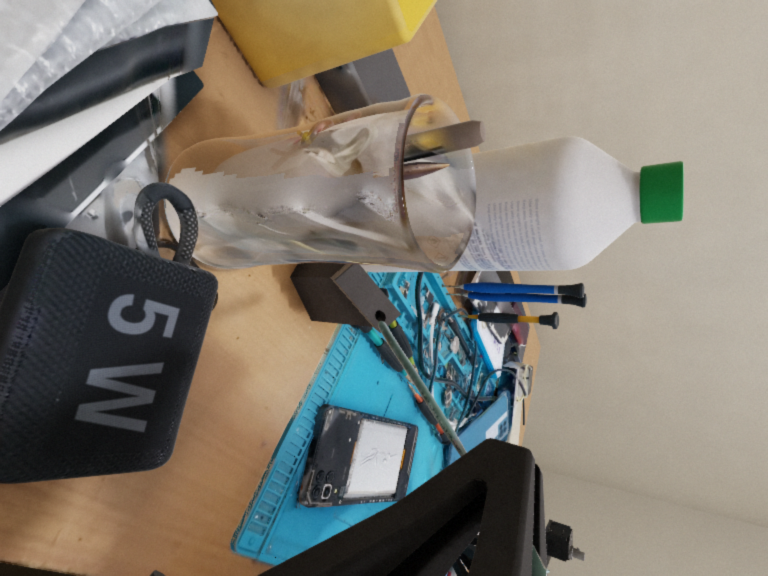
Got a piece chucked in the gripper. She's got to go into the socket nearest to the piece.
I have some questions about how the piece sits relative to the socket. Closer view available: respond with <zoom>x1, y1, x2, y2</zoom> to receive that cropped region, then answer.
<zoom>320, 280, 420, 380</zoom>
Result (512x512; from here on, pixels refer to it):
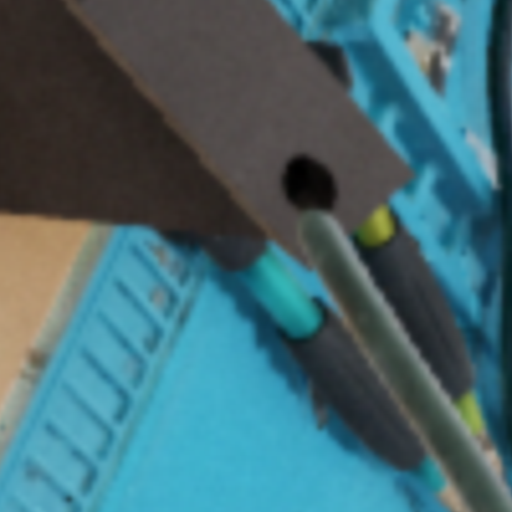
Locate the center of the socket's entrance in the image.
[309, 186]
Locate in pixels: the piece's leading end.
[313, 226]
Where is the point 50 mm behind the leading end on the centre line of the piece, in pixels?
[459, 462]
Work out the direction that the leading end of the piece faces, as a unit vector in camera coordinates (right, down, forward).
[-0.25, -0.32, 0.91]
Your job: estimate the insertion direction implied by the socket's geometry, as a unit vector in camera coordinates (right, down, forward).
[-0.23, -0.08, 0.97]
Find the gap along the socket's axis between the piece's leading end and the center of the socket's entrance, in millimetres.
29 mm
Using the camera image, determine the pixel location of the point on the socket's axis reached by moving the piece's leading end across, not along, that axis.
[370, 225]
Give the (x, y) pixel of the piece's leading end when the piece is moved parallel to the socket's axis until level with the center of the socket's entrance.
[259, 186]
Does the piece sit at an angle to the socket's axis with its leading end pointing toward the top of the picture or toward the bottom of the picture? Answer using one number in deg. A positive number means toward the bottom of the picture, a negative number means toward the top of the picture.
-14
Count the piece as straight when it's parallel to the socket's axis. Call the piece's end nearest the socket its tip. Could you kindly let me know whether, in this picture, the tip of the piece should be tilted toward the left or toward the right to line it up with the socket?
The tip should be tilted toward the right.
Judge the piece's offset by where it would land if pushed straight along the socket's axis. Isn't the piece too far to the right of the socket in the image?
No
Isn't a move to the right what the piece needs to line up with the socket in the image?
Yes
